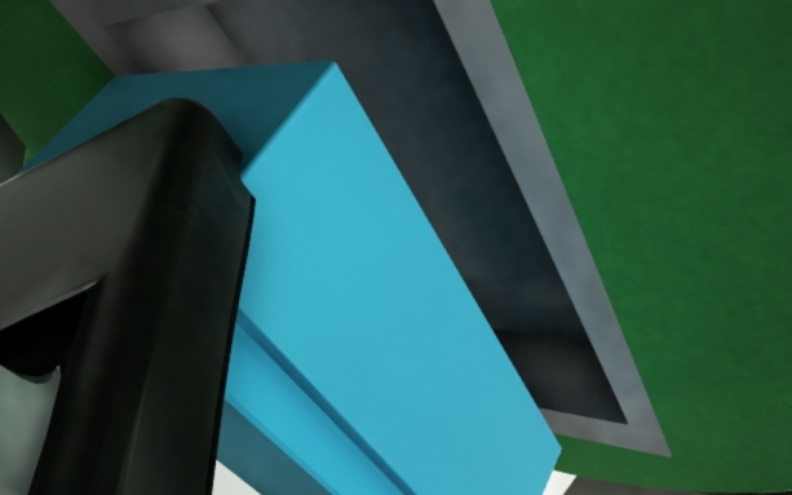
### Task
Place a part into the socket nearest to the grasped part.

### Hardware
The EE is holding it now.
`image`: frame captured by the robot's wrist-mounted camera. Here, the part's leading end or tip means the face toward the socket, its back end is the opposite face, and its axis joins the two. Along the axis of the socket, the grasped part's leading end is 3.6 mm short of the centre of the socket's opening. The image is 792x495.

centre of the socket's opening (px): (404, 255)
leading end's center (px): (367, 286)
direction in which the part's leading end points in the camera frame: [0.47, -0.76, 0.45]
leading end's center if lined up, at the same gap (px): (392, 280)
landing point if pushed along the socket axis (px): (380, 262)
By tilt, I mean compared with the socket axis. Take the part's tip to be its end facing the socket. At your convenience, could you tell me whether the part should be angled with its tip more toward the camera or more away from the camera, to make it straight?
Away
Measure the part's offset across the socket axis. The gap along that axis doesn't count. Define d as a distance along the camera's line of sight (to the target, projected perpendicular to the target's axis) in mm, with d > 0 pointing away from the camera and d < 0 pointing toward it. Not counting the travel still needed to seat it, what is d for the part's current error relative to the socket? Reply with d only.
4.4
